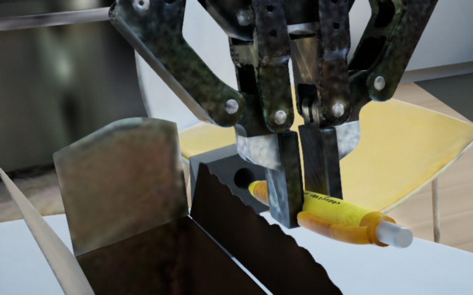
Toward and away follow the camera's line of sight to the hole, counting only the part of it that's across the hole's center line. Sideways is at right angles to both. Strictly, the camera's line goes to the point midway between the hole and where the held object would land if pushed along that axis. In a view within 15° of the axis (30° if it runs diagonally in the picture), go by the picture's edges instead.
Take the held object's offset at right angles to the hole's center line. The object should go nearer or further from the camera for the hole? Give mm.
Nearer, 3 mm.
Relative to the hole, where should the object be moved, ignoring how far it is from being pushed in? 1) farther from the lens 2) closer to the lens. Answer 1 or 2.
2
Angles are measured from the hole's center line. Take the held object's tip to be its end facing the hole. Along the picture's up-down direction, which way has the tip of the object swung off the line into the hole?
Downward
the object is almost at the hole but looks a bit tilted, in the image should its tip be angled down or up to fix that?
its tip should be angled up.
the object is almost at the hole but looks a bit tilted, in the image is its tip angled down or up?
its tip is angled down.
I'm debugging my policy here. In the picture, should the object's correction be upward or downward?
Upward
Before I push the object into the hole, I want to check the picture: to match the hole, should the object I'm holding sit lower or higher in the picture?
higher
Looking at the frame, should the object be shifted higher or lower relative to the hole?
Higher
